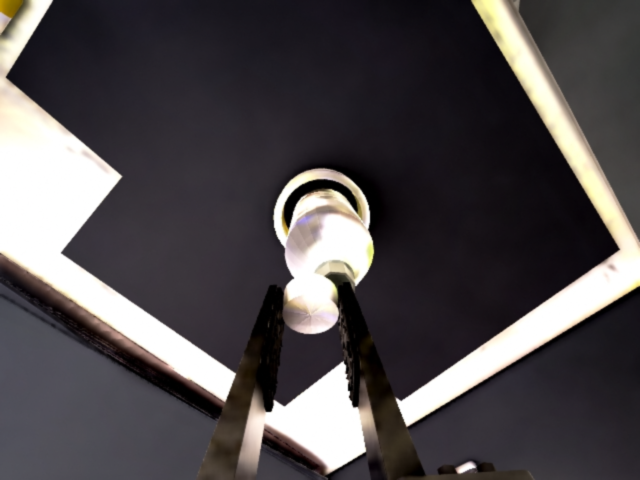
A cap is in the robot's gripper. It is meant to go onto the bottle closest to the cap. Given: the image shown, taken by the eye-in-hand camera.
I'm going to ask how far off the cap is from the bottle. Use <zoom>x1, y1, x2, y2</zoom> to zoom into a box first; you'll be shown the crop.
<zoom>220, 200, 370, 350</zoom>
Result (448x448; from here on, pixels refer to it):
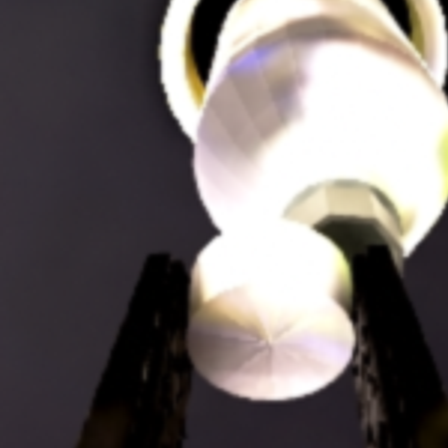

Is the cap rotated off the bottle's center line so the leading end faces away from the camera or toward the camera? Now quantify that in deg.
12° toward

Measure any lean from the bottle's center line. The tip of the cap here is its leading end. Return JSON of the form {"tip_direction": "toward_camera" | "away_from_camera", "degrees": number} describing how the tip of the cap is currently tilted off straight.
{"tip_direction": "toward_camera", "degrees": 12}

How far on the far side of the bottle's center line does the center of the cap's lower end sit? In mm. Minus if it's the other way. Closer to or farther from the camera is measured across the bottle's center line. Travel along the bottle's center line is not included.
-3.1
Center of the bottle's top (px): (346,266)
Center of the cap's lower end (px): (271,275)
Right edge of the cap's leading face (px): (347,269)
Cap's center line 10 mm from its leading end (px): (271,315)
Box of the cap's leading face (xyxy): [195, 215, 347, 330]
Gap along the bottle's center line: 6.0 mm
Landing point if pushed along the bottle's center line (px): (271,259)
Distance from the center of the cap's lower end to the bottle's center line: 14.4 mm
